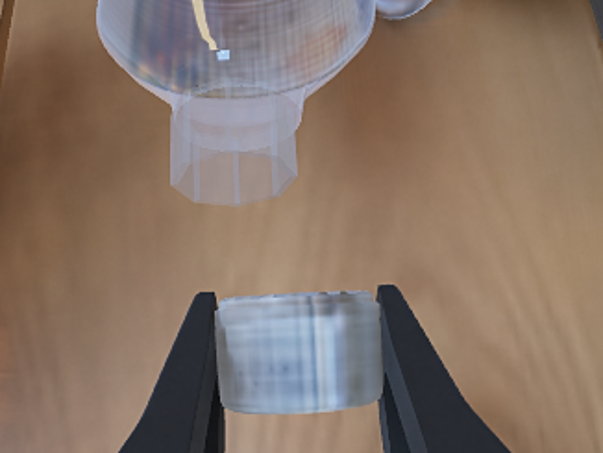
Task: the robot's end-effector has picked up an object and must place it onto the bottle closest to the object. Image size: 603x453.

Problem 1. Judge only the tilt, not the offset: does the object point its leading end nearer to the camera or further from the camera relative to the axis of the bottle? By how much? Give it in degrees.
16° nearer
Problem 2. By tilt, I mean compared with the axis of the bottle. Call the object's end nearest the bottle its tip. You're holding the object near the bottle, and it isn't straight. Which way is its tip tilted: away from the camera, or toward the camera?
toward
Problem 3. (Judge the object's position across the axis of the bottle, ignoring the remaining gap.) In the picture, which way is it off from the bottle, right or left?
right
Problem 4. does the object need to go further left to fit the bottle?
yes
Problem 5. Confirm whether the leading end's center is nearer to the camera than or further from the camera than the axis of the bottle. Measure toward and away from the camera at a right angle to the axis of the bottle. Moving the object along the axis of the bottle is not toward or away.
nearer
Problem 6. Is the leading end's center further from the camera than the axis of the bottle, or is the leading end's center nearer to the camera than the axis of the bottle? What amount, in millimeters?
2.1 mm nearer
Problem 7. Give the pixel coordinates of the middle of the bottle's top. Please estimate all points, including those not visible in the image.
[233, 180]
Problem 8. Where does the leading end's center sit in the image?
[295, 294]
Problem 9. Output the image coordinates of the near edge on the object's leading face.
[298, 292]
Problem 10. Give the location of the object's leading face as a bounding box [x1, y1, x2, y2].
[218, 290, 372, 299]
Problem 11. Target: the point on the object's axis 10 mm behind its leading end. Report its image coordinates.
[298, 351]
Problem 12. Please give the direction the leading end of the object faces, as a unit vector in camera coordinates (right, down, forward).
[-0.05, -1.00, 0.00]
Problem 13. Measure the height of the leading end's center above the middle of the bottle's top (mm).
24.0
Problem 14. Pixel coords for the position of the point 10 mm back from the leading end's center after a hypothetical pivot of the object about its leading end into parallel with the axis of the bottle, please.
[300, 350]
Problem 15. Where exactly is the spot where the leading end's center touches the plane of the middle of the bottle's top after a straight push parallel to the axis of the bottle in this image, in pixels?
[287, 172]
